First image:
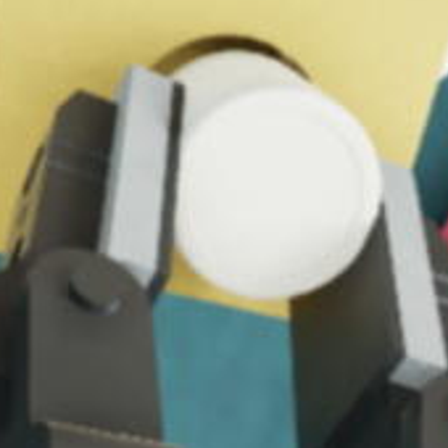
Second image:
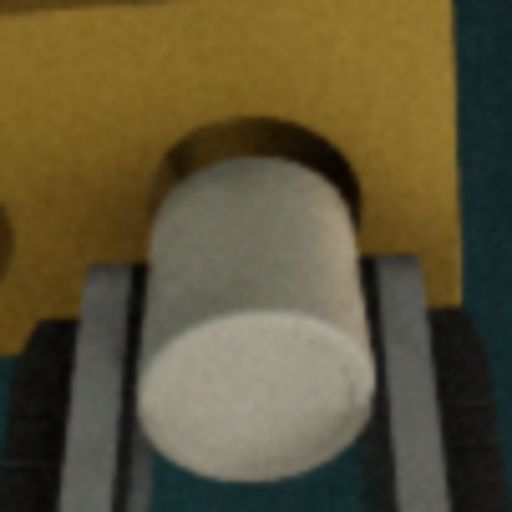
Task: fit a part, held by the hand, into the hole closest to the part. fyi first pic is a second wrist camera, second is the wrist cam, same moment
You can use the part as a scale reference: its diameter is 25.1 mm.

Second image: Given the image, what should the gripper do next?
Swing the part's back end 4° left, pivoting on its leading end. Then guide it straight in.
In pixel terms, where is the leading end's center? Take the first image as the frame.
[232, 145]
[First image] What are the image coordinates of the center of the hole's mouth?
[225, 139]
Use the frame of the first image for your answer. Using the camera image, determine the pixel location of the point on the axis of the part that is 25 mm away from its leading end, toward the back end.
[274, 194]
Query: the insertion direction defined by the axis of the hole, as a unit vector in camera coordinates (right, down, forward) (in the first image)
[-0.14, -0.22, 0.96]
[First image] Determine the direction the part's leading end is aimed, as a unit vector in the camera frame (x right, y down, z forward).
[-0.20, -0.27, 0.94]
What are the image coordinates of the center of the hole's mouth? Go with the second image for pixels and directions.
[255, 207]
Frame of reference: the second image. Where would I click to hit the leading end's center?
[252, 237]
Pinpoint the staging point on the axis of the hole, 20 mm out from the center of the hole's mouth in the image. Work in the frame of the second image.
[246, 316]
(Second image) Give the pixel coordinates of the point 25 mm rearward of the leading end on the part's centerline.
[256, 396]
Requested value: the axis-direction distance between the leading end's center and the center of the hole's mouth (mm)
6.2 mm
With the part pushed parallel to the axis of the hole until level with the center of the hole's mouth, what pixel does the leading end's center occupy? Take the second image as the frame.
[254, 206]
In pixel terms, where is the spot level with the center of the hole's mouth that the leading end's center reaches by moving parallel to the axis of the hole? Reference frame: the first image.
[225, 137]
